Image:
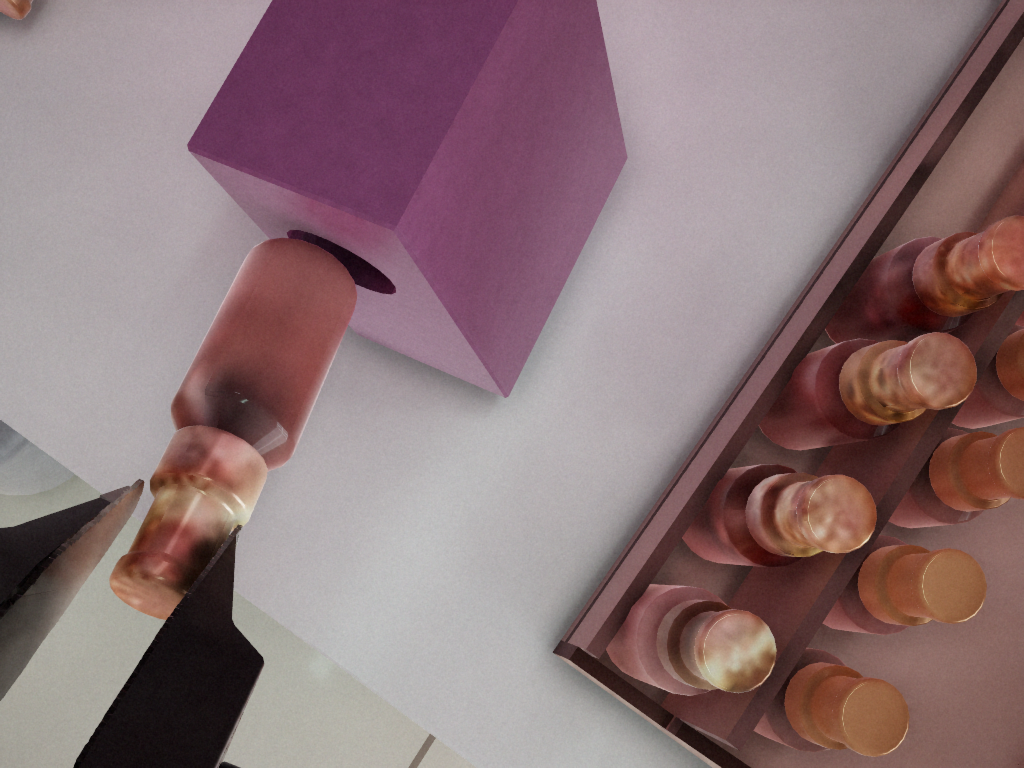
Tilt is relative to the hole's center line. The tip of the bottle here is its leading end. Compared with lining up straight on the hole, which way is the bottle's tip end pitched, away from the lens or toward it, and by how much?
Away from the lens, 26.2°

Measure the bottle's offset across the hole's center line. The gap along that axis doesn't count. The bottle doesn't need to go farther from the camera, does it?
Yes, it does.

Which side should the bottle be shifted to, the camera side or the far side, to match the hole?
The far side, 2 mm.

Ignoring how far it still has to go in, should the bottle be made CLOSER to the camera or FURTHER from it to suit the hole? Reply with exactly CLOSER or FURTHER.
FURTHER

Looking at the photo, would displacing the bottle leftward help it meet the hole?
No

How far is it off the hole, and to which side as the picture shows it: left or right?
4 mm to the left

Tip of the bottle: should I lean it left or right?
Right.
